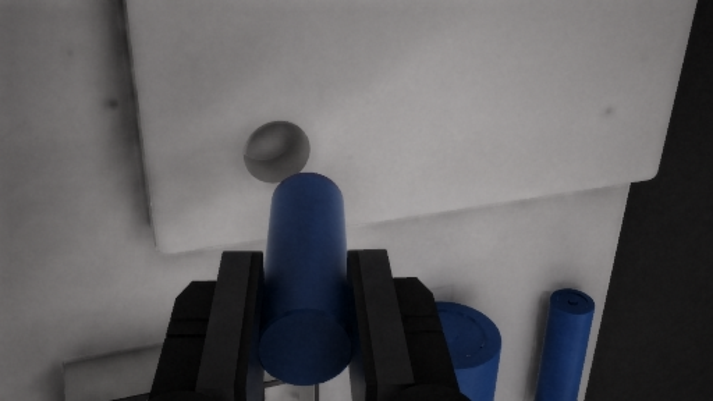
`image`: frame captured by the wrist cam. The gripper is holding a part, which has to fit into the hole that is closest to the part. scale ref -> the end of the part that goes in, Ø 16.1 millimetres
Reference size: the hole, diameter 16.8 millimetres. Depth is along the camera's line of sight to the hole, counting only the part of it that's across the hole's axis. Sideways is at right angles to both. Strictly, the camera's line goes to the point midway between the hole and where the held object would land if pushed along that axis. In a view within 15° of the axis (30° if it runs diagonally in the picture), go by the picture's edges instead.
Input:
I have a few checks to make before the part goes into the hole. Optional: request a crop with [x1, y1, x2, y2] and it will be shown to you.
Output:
[150, 71, 480, 401]
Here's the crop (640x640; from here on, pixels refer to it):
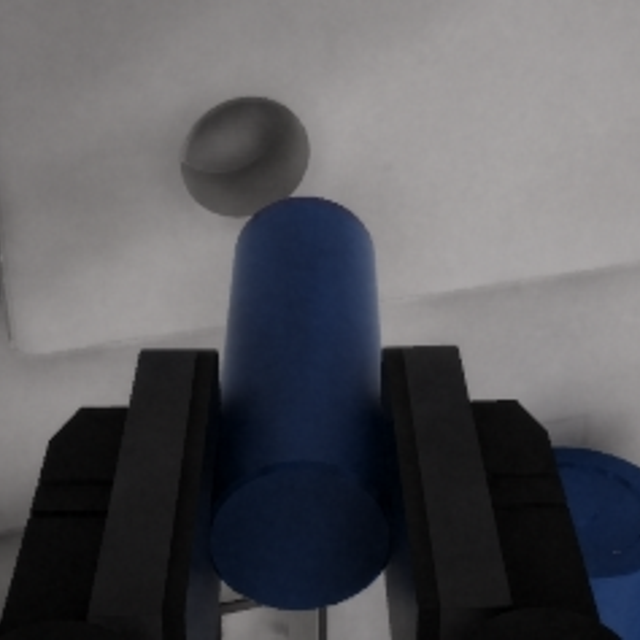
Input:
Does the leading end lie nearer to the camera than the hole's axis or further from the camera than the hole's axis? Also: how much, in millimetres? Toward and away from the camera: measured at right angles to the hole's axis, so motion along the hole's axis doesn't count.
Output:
Further, 0.4 mm
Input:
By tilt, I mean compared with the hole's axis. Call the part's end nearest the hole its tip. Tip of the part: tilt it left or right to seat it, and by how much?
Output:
Left by 13°
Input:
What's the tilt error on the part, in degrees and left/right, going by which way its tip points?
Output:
13° right
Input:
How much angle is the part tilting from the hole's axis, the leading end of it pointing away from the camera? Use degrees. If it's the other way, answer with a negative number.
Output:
+7
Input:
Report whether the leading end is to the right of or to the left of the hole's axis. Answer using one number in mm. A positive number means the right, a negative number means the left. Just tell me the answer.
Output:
+0.3
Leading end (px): (304, 257)
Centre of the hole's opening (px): (246, 158)
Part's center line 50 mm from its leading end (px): (307, 536)
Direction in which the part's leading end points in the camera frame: [-0.06, -0.47, 0.88]
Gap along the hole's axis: 26.8 mm
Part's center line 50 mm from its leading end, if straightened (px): (459, 527)
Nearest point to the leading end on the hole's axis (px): (301, 255)
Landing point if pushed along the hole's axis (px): (249, 159)
